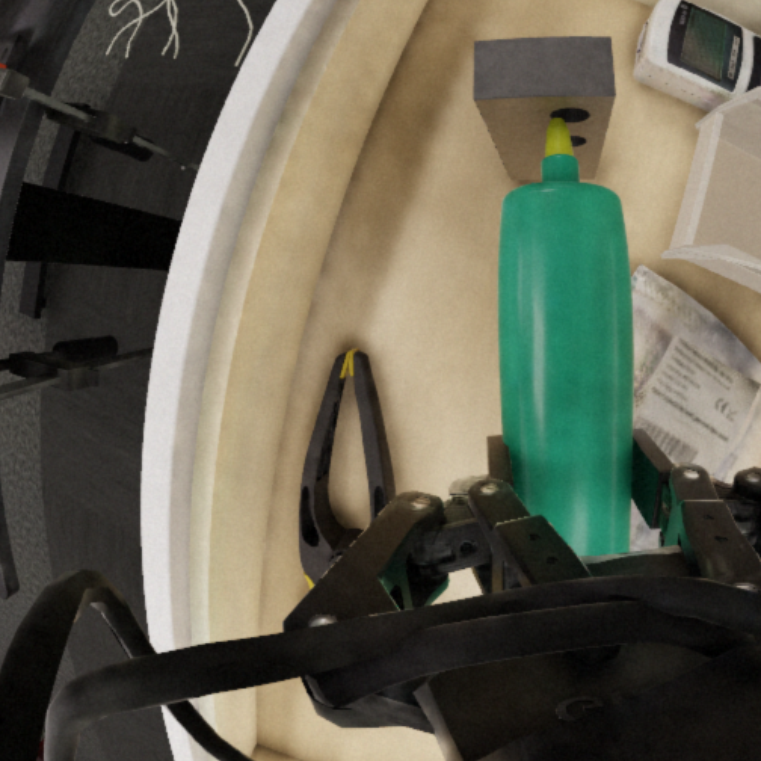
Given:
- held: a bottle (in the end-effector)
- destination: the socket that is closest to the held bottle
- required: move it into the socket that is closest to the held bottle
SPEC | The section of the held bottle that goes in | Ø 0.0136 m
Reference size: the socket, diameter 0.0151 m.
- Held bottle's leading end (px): (557, 120)
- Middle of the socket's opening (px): (570, 115)
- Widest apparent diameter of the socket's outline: 40 px
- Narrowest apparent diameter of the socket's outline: 15 px
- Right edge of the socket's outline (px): (590, 115)
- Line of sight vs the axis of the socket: 67°
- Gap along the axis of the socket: 2.8 mm
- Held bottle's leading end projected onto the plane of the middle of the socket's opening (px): (556, 113)
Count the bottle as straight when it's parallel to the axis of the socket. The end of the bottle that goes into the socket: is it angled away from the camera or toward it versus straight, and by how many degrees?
Away from the camera, 5°
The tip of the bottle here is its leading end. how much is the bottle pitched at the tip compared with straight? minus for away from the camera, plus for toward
-5°
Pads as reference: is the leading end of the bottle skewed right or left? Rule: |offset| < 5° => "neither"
neither
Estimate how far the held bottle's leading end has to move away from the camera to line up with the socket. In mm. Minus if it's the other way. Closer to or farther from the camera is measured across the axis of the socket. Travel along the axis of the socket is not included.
2.1
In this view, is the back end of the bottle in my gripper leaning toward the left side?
No
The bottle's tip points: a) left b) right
a
